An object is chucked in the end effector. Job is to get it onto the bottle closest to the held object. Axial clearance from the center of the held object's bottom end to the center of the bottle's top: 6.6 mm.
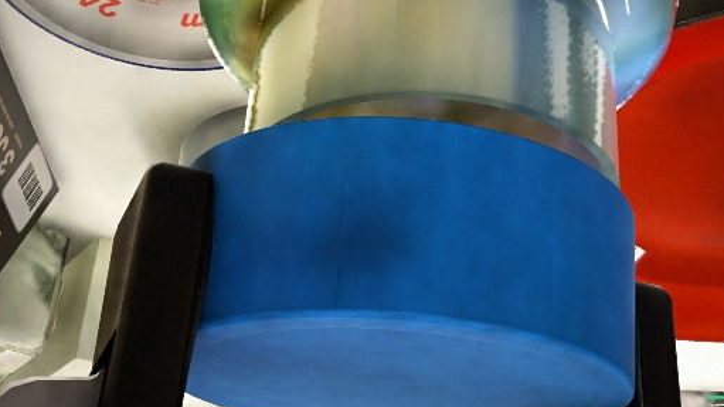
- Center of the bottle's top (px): (429, 195)
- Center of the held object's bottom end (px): (405, 224)
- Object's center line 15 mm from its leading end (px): (397, 333)
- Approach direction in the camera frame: [0.04, -0.90, 0.44]
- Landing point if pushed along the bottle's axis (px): (407, 179)
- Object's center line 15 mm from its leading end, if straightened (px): (399, 330)
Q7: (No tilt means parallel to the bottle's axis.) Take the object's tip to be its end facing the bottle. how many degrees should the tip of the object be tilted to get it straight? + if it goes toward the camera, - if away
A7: -3°
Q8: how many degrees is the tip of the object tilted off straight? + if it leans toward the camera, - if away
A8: +3°
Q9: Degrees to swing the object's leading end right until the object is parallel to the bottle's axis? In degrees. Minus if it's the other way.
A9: -1
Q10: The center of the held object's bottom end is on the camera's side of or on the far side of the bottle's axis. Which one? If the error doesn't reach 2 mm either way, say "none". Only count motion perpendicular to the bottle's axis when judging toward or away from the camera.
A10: Camera's side
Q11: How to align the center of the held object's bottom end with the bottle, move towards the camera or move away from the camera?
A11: Away
